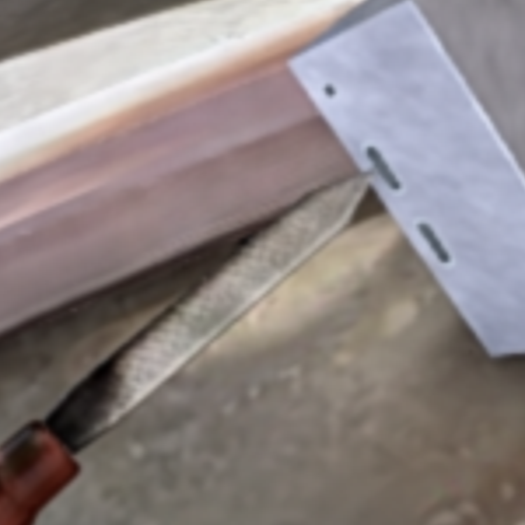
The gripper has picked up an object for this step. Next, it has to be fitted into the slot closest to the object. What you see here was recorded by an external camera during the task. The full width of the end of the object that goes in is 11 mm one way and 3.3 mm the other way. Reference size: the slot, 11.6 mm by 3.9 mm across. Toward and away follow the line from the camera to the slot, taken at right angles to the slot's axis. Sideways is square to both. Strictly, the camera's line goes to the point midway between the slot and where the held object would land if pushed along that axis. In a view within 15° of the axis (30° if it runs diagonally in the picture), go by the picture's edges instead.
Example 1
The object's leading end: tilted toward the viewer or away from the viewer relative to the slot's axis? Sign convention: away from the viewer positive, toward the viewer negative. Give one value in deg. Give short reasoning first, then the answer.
If it were straight, the object would be seen about 52° from end-on
It's seen about 67° from end-on
Its back end leans 67 - 52 = 15° away from the viewer, so its leading end points toward the viewer
Answer: -15
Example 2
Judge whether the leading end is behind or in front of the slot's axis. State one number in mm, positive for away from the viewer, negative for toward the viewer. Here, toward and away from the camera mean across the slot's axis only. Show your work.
Leading end at (373, 172), slot at (383, 168)
Gap along the axis ≈ 1.7 mm
Pushed straight in, it lands at (377, 167)
Its miss has a component of 3.1 px away from the viewer
Scale that way ≈ 2.81 px/mm
Offset = 3.1 / 2.81 = 1.1 mm
Answer: 1.1
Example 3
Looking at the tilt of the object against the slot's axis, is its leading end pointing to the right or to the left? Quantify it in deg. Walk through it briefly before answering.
Leading end at (373, 172)
50 mm back along its center line: (200, 318)
If it were straight, that would be at (230, 321)
The difference has a component of 25.1 px to the left
At about 5.09 px/mm, that's 25.1 / 5.09 = 4.9 mm
Its back end leans asin(4.9 / 50) = 6° that way, so its leading end points to the right
Answer: Right, 6 degrees
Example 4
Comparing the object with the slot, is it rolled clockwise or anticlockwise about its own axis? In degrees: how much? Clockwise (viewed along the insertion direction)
Anticlockwise, 12 degrees
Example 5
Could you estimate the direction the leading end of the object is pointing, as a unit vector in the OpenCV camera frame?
[0.68, -0.61, 0.42]
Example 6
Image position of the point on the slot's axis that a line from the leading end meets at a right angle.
(379, 173)
